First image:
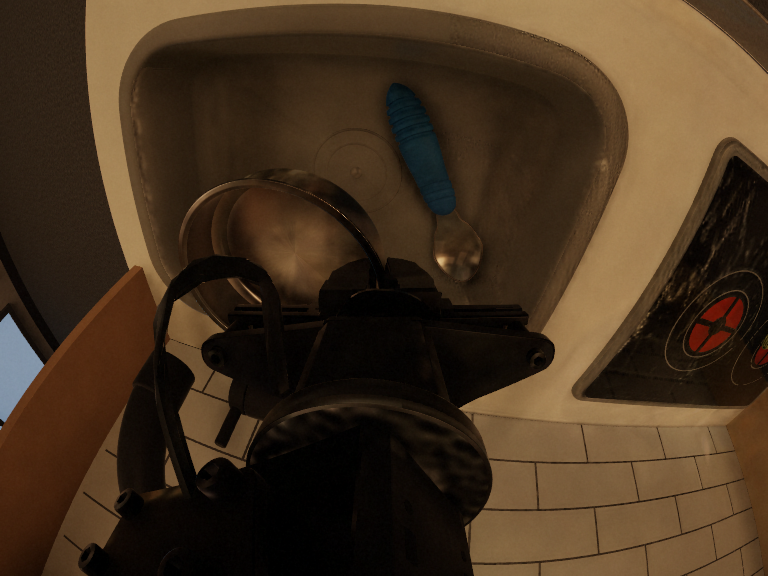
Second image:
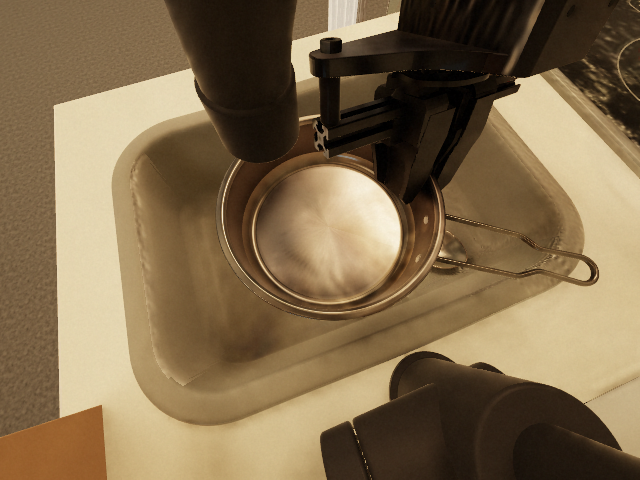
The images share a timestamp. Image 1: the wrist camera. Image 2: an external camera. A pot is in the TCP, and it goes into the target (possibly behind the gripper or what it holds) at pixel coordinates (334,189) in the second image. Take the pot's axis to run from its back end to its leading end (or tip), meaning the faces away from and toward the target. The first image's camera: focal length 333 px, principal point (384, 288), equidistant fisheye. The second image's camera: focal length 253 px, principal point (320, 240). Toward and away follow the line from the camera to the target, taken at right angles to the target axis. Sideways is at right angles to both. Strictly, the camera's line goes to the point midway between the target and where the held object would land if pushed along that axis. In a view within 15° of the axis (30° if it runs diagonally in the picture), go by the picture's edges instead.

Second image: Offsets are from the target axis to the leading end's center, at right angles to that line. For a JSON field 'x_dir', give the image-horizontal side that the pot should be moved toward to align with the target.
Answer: right
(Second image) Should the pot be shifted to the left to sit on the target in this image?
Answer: No
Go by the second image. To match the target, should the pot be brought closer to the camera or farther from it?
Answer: Farther
